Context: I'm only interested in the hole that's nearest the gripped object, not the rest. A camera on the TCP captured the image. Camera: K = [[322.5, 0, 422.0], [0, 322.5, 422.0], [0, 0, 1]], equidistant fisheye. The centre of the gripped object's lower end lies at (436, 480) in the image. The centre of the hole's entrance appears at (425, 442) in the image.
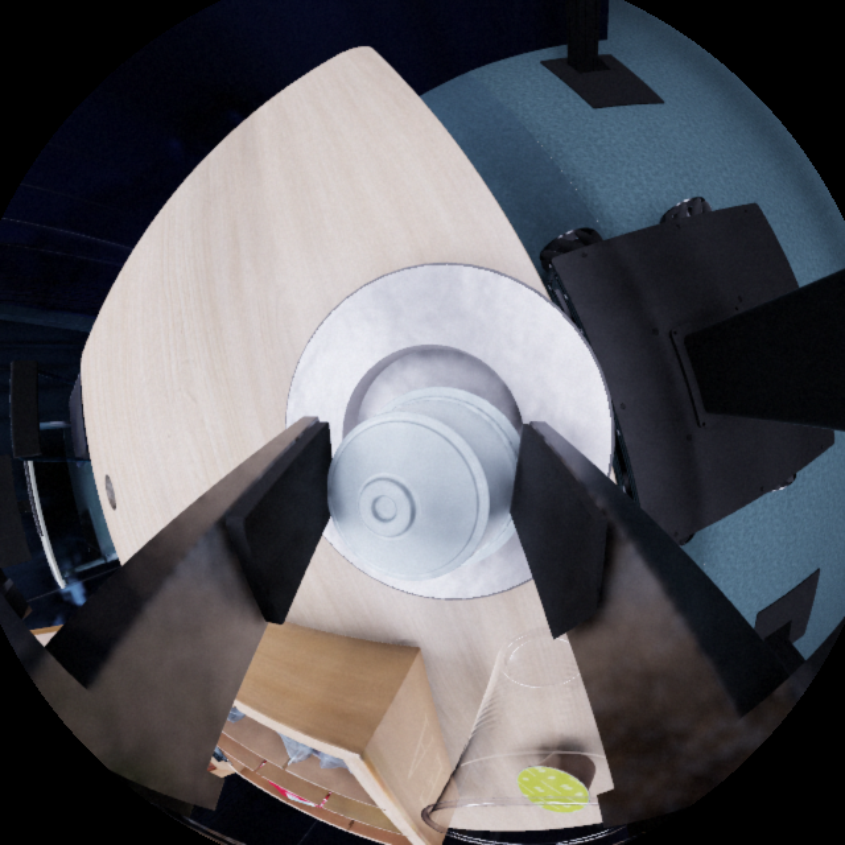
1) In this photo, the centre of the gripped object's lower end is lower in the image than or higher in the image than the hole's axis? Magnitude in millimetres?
10 mm lower
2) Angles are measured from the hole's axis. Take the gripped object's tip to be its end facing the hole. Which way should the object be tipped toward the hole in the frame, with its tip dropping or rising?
rising
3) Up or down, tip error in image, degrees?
Down 5°
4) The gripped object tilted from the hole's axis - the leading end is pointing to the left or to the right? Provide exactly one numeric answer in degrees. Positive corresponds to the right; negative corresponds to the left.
+1
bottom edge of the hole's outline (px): (425, 532)
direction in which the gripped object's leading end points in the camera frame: [0.32, 0.01, 0.95]
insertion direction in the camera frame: [0.31, -0.08, 0.95]
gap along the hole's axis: 5 mm
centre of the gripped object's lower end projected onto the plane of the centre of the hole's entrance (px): (440, 476)
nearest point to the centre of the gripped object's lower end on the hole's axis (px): (420, 444)
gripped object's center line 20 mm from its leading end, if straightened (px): (413, 500)
